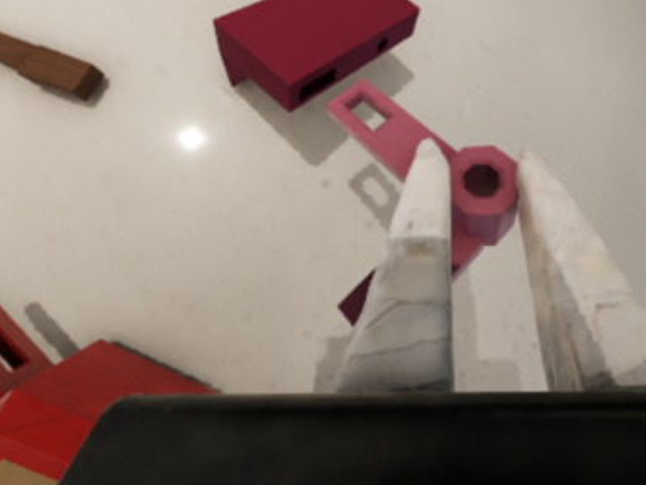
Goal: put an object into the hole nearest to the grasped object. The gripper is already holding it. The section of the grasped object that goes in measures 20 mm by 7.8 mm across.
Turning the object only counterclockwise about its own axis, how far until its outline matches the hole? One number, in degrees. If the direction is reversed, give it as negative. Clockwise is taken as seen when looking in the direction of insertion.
-14
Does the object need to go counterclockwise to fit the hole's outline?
No
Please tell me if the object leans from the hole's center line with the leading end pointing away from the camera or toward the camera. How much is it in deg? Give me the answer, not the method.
Away, 15 degrees
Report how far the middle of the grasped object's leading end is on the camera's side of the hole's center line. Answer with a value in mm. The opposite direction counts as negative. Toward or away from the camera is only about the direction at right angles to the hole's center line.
9.8
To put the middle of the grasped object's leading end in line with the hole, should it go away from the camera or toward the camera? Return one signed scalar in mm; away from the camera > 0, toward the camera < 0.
9.8
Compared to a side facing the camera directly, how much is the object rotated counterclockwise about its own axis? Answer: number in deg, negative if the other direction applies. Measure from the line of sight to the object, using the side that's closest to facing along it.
-19
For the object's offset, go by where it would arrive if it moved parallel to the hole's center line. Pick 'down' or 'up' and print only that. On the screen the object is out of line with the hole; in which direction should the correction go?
down
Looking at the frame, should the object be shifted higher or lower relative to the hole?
Lower
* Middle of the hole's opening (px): (318, 84)
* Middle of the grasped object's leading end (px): (346, 96)
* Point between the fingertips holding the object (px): (478, 161)
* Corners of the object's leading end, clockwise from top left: (323, 105), (363, 77), (366, 89), (329, 117)
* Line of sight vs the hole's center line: 62 degrees
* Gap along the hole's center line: 18.4 mm
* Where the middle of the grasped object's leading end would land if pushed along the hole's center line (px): (314, 70)
